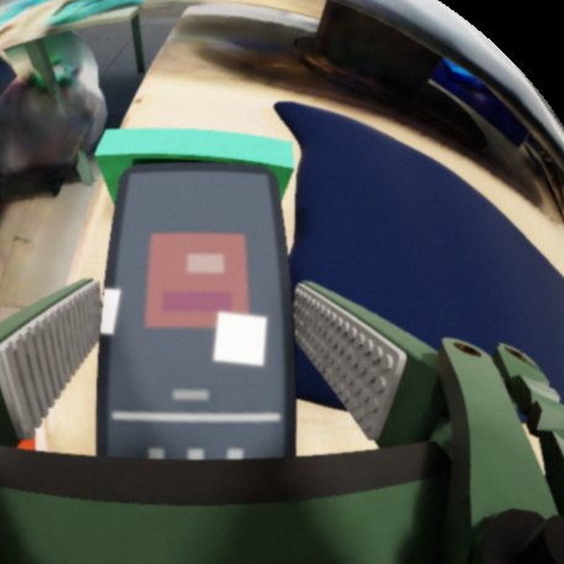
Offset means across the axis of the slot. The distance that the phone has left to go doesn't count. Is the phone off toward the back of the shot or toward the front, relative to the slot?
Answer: Toward the front

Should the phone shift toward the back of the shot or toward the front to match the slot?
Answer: Toward the back

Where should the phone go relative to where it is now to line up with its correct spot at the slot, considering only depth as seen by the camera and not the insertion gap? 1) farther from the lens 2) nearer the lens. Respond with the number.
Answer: 1

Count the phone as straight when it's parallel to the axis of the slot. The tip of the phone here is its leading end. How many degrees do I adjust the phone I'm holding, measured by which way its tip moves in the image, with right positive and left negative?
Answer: 6°

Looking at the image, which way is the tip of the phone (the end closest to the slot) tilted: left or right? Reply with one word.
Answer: left
